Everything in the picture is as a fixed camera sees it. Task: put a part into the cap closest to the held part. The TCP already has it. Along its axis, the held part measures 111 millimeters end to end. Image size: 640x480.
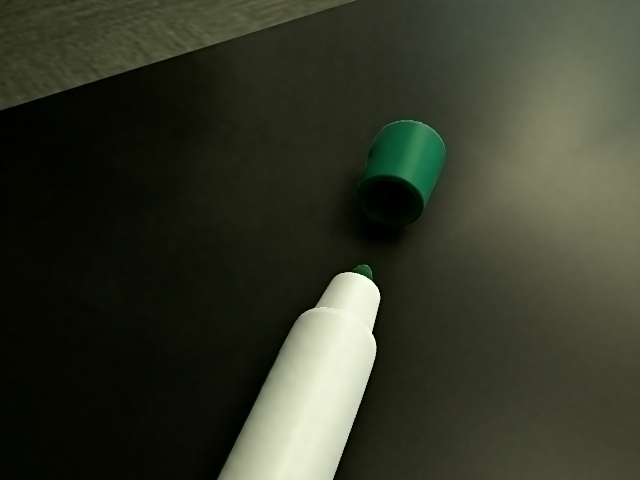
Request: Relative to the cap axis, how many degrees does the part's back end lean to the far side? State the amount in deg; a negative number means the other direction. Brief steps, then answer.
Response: Leading end at (364, 269)
50 mm back along its center line: (283, 460)
If it were straight, that would be at (283, 466)
The difference has a component of 5.2 px to the near side
At about 2.79 px/mm, that's 5.2 / 2.79 = 1.9 mm
Its back end leans asin(1.9 / 50) = 2° that way, so its leading end points to the far side
So: -2

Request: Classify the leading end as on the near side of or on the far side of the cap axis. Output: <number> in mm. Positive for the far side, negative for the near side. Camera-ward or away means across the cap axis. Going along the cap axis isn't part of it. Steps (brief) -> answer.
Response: Leading end at (364, 269), cap at (389, 202)
Gap along the axis ≈ 22.0 mm
Pushed straight in, it lands at (390, 207)
Its miss has a component of 4.3 px to the far side
Scale that way ≈ 3.14 px/mm
Offset = 4.3 / 3.14 = 1.4 mm
So: 1.4
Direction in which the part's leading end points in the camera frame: [0.32, -0.62, 0.72]
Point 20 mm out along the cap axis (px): (366, 258)
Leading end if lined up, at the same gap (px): (363, 264)
